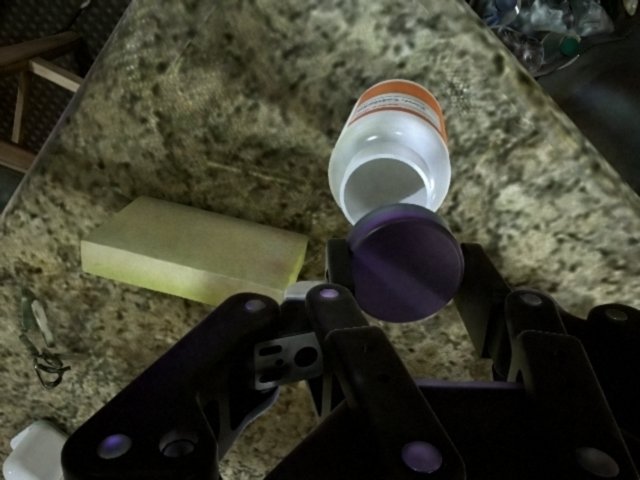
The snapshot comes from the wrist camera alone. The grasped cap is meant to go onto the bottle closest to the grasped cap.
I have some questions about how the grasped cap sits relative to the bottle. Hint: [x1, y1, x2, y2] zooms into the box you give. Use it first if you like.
[290, 110, 540, 360]
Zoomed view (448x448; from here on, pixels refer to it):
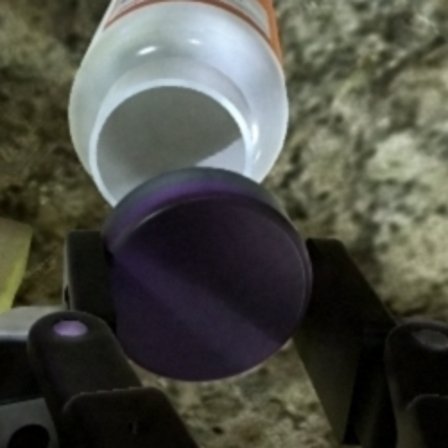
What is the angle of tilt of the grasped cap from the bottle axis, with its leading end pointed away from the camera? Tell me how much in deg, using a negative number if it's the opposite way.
4
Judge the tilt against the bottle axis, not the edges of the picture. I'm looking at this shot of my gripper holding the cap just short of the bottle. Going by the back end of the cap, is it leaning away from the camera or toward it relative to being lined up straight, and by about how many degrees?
Toward the camera, 4°
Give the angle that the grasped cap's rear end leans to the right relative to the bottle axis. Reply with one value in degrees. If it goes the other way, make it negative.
11
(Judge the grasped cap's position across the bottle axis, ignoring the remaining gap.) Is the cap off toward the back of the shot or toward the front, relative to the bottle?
Toward the back
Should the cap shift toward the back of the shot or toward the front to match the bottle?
Toward the front
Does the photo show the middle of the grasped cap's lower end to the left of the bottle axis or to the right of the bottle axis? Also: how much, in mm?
7.0 mm right
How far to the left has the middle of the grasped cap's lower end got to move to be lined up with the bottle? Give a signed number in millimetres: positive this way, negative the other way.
7.0
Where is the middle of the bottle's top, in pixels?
[169, 157]
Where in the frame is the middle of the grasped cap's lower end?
[193, 261]
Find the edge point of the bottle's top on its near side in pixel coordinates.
[178, 77]
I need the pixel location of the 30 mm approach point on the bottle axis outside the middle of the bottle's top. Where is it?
[159, 222]
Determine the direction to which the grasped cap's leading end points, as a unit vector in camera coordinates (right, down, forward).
[-0.02, -0.42, 0.91]
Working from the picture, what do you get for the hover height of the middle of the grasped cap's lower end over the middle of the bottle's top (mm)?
19.7
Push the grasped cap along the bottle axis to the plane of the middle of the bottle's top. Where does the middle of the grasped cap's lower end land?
[197, 215]
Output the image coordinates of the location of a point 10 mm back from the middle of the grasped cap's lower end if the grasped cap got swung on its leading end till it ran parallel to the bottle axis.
[191, 287]
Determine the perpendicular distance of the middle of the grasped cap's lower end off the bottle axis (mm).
14.6
